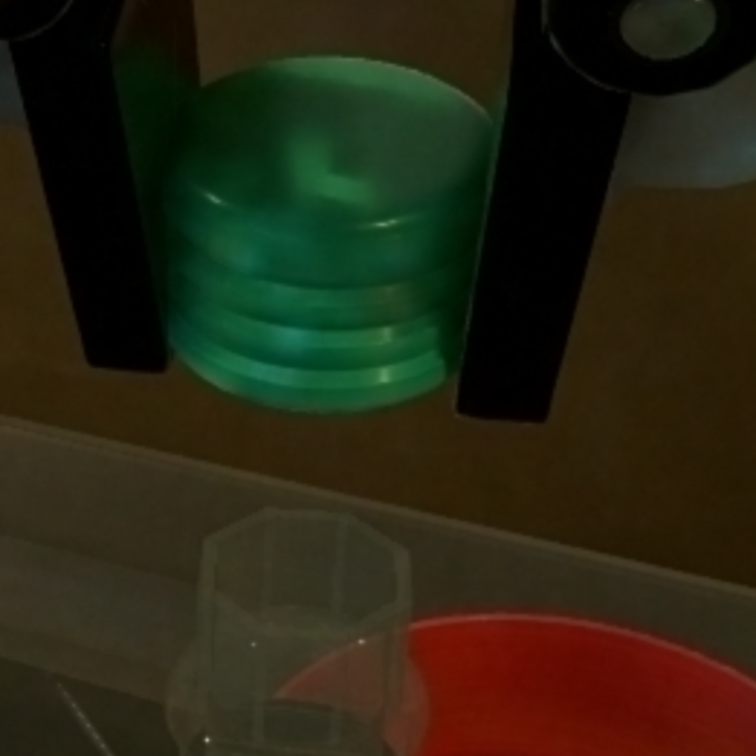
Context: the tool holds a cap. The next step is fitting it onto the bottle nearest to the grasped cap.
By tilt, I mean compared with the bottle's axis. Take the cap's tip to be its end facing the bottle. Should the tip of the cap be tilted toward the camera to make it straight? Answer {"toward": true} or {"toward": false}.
{"toward": true}
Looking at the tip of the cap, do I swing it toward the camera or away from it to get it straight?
Toward
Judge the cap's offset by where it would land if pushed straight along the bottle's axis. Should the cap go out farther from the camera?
Yes
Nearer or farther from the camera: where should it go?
farther
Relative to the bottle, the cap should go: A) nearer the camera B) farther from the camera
B
